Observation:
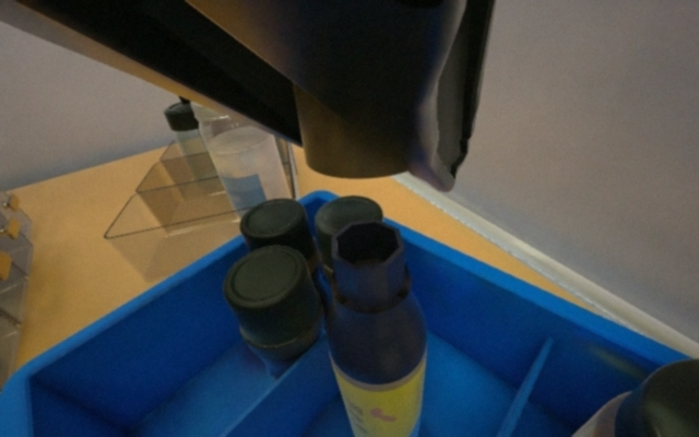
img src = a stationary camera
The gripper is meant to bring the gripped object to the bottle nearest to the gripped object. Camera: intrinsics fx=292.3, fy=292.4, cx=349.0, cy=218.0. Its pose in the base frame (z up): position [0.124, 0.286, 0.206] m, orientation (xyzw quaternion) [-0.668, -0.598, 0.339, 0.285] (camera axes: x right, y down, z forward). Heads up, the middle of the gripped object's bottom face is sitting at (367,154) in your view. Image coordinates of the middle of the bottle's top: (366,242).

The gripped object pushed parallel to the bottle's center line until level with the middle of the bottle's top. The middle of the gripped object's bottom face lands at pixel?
(374,245)

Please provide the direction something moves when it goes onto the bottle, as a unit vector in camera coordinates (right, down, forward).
[0.11, 0.79, 0.61]

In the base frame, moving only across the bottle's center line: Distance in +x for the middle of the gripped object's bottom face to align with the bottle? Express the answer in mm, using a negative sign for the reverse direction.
-2

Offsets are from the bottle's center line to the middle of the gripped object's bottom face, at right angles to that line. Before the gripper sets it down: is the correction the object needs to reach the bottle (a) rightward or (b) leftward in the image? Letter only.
b

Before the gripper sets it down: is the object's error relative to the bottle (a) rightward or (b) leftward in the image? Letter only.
a

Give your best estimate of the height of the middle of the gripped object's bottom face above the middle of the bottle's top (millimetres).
27

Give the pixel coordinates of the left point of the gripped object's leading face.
(306,159)

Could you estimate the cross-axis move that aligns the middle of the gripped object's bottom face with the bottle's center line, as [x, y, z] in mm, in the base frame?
[-1.5, -2.2, 0.0]

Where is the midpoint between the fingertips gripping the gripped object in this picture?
(423,124)

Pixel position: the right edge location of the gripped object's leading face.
(430,149)

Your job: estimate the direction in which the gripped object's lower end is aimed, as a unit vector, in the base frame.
[0.12, -0.03, -0.99]

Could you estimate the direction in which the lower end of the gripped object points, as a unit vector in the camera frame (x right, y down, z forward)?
[0.09, 0.86, 0.51]

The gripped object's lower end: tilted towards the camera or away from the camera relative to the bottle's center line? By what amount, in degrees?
7° towards

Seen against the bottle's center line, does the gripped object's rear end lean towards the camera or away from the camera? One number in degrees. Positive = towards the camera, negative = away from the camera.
-7

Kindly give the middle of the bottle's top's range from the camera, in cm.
8.2 cm

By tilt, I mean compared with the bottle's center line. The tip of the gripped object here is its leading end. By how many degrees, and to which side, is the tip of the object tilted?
2° to the left

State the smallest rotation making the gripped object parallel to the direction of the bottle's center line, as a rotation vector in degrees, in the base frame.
[2, 7, 0]

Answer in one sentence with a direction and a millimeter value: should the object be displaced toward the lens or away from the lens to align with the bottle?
It should be displaced 1 mm away from the lens.

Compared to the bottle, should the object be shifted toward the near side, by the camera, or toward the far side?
Toward the far side, 1 mm.
